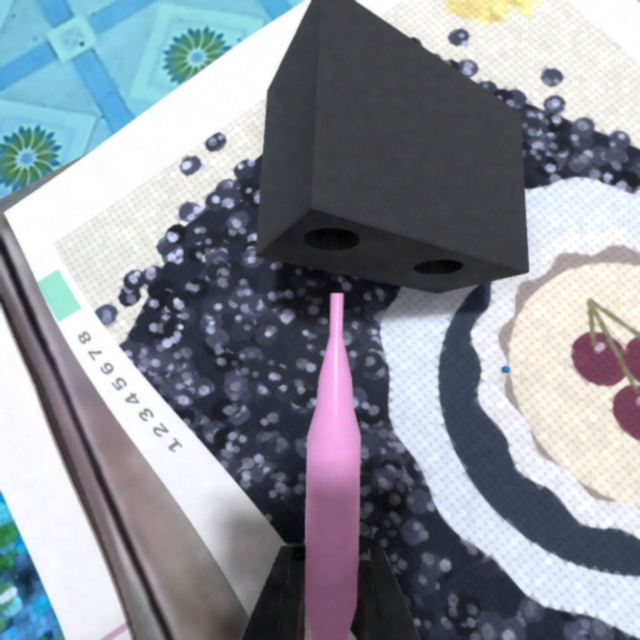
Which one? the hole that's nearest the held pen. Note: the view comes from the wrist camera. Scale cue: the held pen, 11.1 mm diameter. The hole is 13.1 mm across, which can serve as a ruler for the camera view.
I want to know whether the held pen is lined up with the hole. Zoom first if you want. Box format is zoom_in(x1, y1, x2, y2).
zoom_in(230, 170, 570, 510)
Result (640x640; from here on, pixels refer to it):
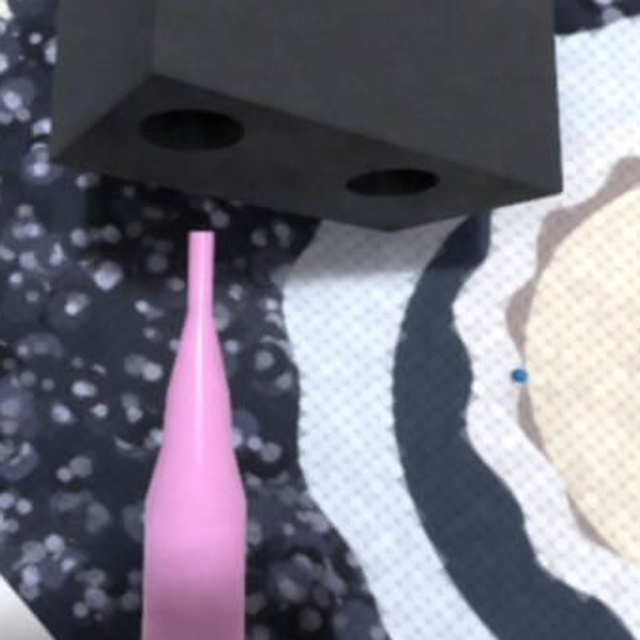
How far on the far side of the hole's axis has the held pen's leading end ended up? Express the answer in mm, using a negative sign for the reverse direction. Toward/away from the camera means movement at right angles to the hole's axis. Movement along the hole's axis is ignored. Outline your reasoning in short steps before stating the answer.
Leading end at (201, 233), hole at (191, 132)
Gap along the axis ≈ 13.3 mm
Pushed straight in, it lands at (205, 122)
Its miss has a component of 10.3 px closer to the camera
Scale that way ≈ 3.31 px/mm
Offset = 10.3 / 3.31 = 3.1 mm
Final answer: -3.1
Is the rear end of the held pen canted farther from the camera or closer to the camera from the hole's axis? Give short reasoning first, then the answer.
If it were straight, the held pen would be seen about 77° from end-on
It's seen about 83° from end-on
Its rear end leans 83 - 77 = 6° farther from the camera, so its leading end points closer to the camera
Final answer: Farther
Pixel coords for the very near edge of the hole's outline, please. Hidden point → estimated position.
(191, 109)
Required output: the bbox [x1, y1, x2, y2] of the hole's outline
[137, 109, 245, 151]
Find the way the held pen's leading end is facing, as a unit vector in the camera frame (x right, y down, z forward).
[0.02, -1.00, 0.05]
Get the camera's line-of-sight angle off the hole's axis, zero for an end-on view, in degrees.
68°
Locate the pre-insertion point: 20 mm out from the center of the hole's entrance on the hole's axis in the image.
(184, 294)
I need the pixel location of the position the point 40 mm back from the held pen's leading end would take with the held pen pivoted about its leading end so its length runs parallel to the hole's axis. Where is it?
(188, 608)
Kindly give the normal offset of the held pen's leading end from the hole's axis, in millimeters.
3.5 mm
